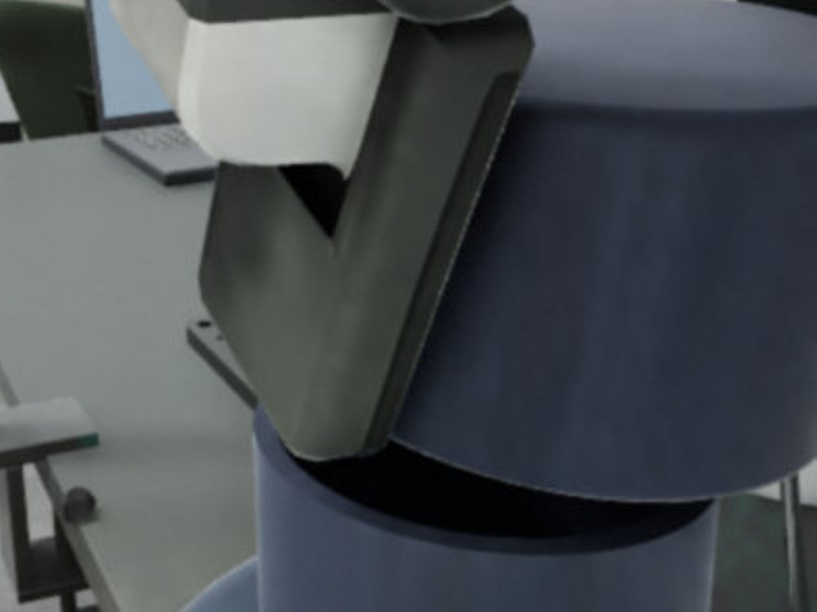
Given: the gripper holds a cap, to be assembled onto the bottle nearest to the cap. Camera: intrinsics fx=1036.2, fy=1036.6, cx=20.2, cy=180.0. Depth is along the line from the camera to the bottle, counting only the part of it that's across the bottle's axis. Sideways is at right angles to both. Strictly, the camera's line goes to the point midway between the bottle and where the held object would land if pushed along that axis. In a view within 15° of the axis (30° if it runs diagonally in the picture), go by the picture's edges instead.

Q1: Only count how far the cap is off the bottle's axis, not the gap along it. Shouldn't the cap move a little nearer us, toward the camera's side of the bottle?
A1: Yes
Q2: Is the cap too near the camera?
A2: No
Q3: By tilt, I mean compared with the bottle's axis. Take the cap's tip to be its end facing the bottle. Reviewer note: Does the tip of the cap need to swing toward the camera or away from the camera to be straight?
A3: The tip needs to swing 5.1° toward the camera.
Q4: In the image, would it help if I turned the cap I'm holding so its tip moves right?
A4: Yes
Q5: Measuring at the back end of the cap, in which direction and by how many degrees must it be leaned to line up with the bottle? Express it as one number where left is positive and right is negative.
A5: +5.6°
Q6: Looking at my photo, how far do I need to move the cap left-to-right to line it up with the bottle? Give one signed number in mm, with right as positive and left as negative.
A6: -5 mm
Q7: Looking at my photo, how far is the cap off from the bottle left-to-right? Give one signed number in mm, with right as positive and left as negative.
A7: +5 mm
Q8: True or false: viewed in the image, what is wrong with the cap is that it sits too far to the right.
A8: True
